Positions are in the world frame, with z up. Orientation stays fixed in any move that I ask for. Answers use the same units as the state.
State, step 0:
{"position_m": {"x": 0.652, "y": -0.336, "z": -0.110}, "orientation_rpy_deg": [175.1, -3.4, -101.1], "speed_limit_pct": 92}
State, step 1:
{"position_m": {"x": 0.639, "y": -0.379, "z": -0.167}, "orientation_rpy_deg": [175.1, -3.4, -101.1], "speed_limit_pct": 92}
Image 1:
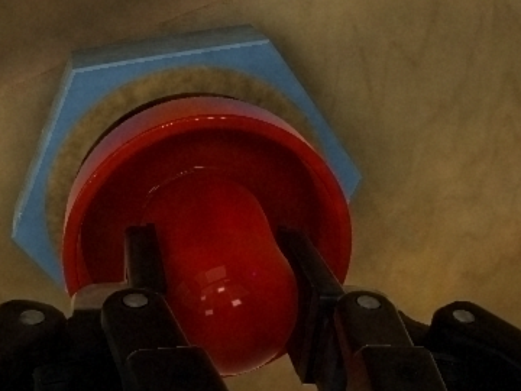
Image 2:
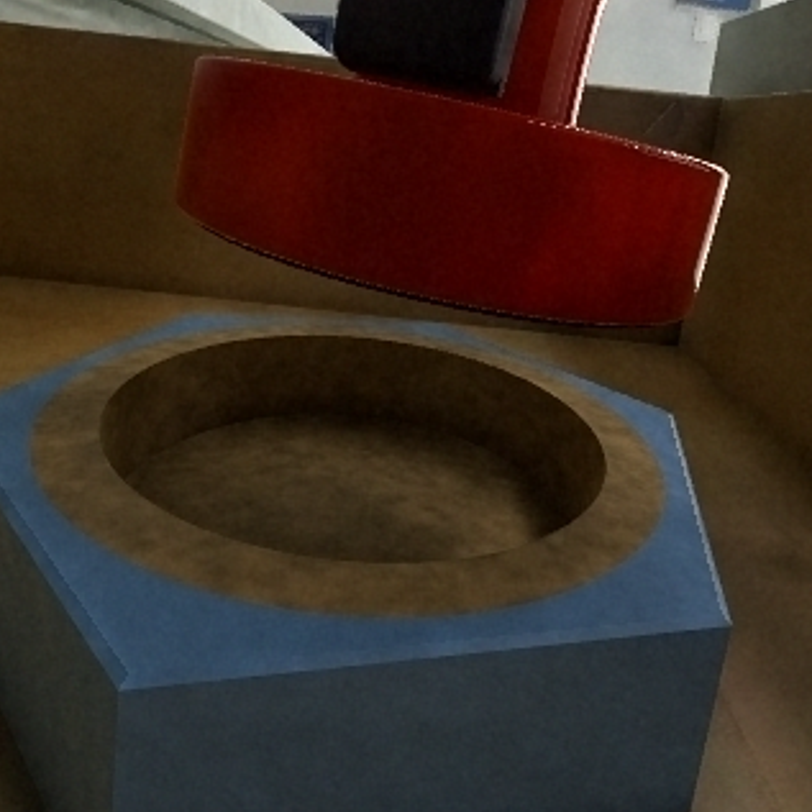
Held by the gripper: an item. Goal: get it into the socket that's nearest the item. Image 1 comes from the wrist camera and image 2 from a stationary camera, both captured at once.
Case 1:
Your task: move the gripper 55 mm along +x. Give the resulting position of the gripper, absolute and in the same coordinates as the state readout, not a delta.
{"x": 0.694, "y": -0.379, "z": -0.167}
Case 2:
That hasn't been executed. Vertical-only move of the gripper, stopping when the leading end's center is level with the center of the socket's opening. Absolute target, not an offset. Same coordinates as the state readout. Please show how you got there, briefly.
Now at {"x": 0.639, "y": -0.379, "z": -0.167}
Move by {"x": 0.000, "y": 0.000, "z": -0.027}
x: 0.639 + 0.000 = 0.639
y: -0.379 + 0.000 = -0.379
z: -0.167 - 0.027 = -0.194
Answer: {"x": 0.639, "y": -0.379, "z": -0.194}
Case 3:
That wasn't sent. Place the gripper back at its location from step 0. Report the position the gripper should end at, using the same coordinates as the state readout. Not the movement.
{"x": 0.652, "y": -0.336, "z": -0.110}
